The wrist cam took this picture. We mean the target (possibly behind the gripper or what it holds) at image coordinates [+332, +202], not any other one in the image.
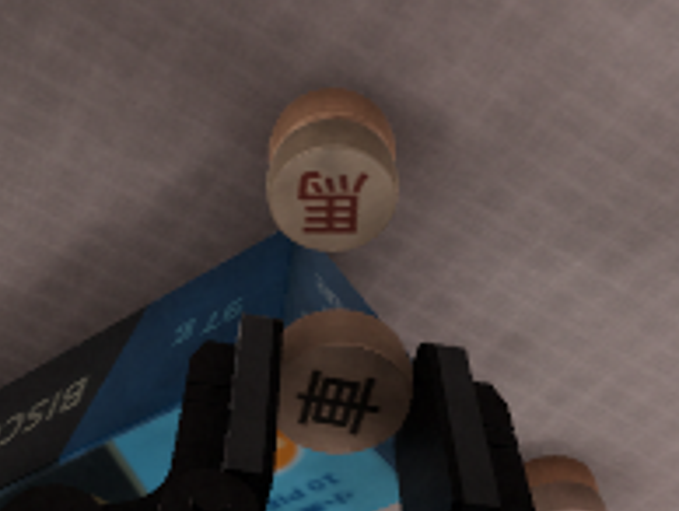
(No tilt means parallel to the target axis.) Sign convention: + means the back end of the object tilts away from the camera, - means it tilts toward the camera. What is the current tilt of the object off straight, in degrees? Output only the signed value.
-7
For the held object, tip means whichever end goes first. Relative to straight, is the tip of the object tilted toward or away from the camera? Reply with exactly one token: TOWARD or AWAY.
AWAY
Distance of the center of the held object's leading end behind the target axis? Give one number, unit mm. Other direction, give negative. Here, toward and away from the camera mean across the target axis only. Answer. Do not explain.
13
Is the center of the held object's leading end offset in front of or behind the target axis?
behind
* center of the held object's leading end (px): (337, 364)
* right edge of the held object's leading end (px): (408, 361)
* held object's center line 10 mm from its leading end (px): (338, 401)
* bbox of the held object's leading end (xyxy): [267, 306, 408, 417]
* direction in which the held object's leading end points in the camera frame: [0.03, -0.60, 0.80]
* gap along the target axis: 30 mm
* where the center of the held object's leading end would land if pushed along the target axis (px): (333, 256)
